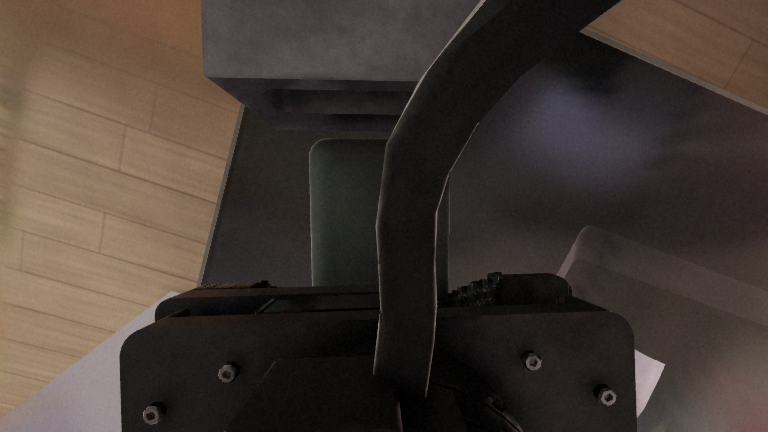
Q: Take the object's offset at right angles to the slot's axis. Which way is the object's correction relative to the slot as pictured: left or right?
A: Left
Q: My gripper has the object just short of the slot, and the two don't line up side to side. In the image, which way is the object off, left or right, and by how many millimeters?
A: Right, 14.0 mm
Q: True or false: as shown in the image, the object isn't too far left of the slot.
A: True
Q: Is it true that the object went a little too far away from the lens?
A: Yes
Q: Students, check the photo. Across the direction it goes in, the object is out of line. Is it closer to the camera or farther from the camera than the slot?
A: Farther
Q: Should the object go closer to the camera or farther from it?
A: Closer
